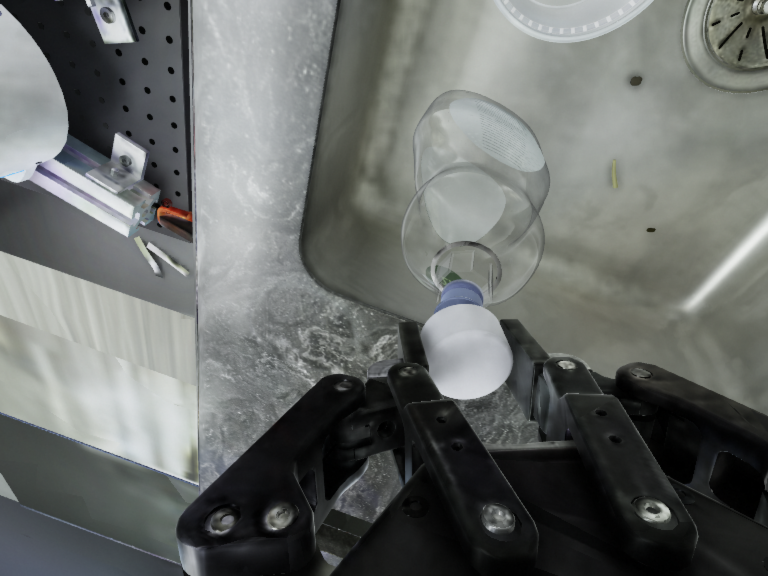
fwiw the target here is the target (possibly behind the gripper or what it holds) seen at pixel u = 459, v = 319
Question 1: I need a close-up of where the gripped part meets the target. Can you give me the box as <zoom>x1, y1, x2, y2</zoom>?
<zoom>390, 280, 510, 400</zoom>
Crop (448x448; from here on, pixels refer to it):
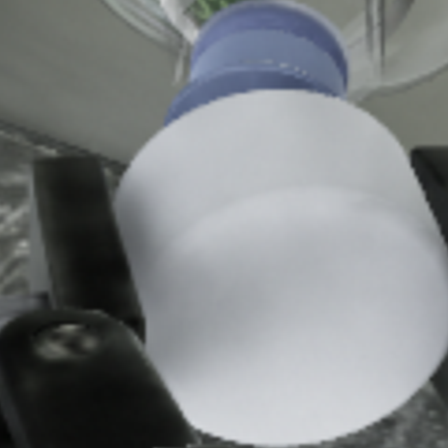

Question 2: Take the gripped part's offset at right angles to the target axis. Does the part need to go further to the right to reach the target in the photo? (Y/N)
N

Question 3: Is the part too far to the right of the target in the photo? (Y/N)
Y

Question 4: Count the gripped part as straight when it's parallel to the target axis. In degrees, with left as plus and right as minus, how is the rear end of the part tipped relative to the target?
-15°

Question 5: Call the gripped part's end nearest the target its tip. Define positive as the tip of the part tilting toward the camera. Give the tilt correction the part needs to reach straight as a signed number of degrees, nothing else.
7

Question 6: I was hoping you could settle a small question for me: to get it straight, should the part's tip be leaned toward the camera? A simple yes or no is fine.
Yes

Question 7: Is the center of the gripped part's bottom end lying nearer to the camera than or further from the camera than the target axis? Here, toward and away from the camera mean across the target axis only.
further

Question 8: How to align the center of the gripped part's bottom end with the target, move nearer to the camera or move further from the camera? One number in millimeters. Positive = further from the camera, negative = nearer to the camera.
-4.3
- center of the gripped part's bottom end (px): (262, 218)
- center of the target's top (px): (259, 146)
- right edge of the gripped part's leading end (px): (414, 216)
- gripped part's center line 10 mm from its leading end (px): (281, 279)
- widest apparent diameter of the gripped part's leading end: 310 px
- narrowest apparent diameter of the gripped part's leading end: 243 px
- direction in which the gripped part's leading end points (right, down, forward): [-0.04, -0.50, 0.87]
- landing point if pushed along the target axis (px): (267, 178)
